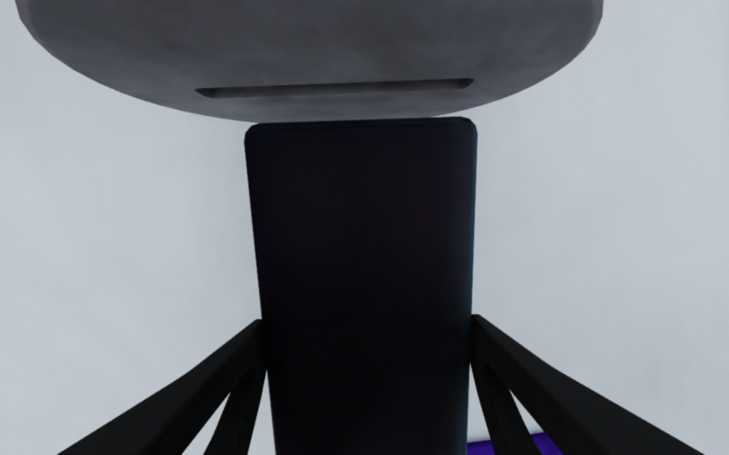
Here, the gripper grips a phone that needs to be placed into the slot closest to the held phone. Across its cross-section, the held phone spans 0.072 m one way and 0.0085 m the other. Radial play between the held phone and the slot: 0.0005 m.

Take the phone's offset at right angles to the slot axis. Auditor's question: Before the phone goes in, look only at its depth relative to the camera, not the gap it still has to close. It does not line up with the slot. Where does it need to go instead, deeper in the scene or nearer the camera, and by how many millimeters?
Nearer the camera, 11.5 mm
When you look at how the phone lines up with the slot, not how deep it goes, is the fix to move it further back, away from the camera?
No
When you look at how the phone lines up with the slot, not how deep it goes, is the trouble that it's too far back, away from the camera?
Yes
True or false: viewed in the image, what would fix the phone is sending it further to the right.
False
